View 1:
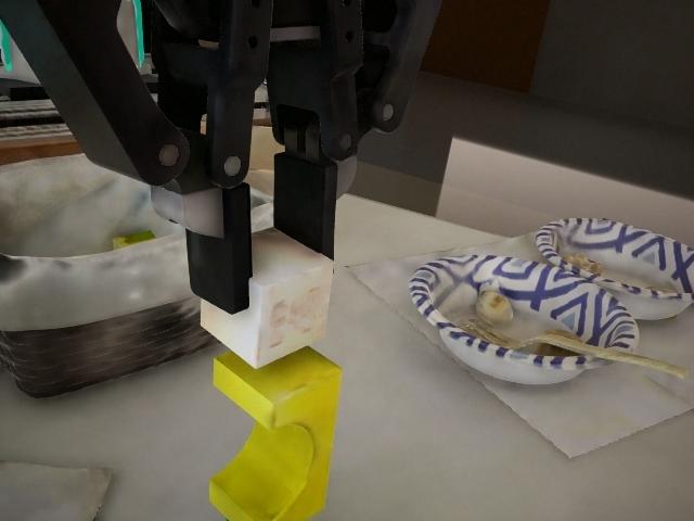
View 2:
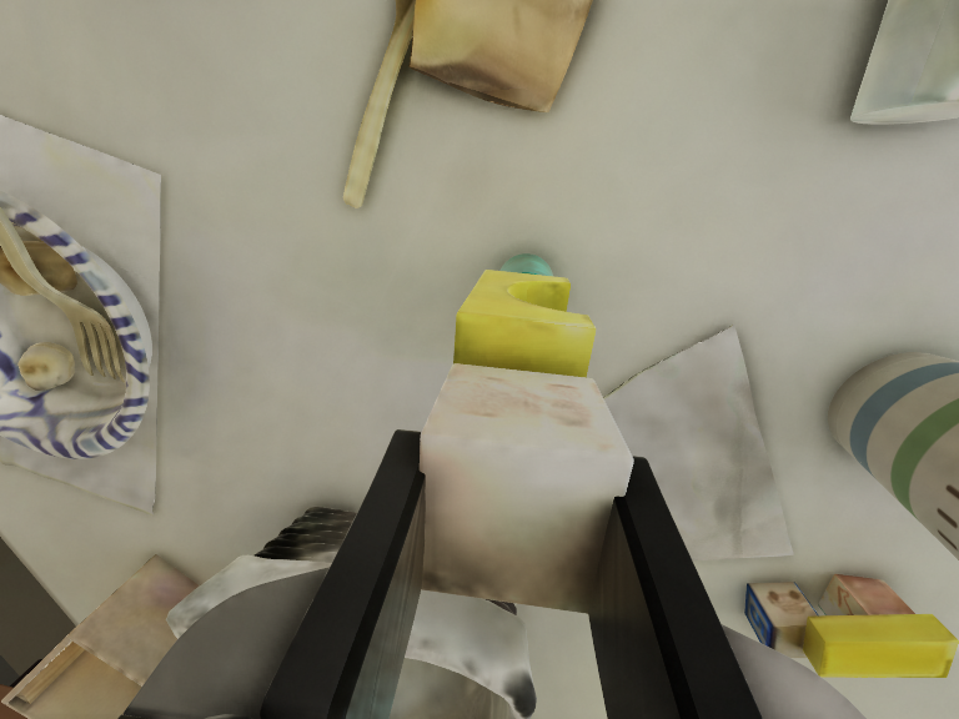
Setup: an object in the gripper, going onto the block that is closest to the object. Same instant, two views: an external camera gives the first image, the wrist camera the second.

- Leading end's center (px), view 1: [262, 332]
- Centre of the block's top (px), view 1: [278, 363]
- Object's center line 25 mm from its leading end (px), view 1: [268, 263]
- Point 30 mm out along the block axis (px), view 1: [285, 279]
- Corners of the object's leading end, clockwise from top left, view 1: [199, 325], [268, 299], [325, 338], [255, 370]
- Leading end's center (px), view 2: [514, 432]
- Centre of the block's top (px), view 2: [517, 382]
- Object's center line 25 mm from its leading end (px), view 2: [514, 515]
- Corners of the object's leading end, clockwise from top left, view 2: [452, 361], [594, 377], [571, 495], [444, 479]
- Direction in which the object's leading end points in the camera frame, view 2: [0.09, -0.33, 0.94]
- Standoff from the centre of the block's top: 7.7 mm
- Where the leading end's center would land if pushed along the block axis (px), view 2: [515, 414]
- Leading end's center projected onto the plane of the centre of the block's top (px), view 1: [261, 352]
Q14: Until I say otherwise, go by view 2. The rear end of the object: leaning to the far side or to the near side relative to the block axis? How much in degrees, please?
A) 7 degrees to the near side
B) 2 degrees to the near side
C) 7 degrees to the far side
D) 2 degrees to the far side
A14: B
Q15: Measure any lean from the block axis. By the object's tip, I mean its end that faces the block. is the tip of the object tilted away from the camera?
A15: yes
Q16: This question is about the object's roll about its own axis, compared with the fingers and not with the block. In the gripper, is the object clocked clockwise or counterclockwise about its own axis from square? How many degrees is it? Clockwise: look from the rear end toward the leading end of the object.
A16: Clockwise, 1 degree
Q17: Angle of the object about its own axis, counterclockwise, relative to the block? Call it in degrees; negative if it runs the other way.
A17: 0
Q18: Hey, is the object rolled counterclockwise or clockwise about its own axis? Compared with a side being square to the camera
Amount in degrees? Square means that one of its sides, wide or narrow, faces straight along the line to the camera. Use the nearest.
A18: Clockwise, 6 degrees
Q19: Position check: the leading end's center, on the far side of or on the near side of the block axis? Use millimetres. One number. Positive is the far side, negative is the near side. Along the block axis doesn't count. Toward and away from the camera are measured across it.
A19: 8.0
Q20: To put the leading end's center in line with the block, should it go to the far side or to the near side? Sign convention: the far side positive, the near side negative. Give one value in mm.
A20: -8.0
